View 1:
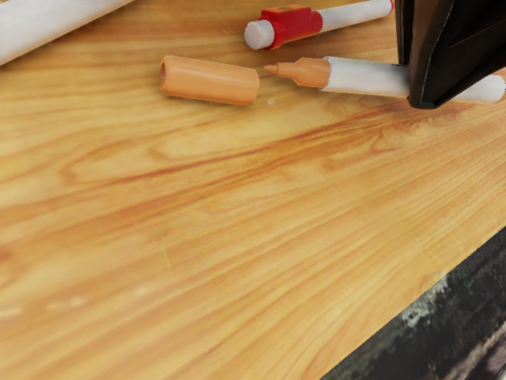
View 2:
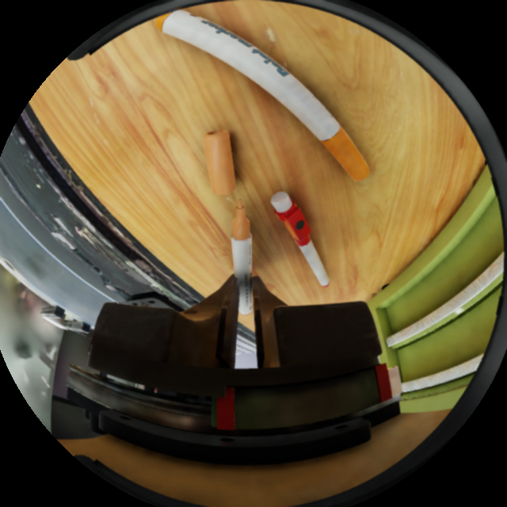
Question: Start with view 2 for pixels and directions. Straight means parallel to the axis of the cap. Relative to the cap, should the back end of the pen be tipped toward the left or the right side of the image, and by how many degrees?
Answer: Toward the right side, 4 degrees

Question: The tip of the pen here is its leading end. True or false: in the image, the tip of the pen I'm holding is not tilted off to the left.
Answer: True

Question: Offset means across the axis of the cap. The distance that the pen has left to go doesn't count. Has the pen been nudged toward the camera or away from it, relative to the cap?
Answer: Toward it

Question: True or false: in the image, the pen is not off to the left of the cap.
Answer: True

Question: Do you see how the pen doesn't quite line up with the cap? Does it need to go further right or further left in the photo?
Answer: It needs to go further left.

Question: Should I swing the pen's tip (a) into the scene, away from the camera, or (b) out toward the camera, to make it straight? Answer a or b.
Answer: b
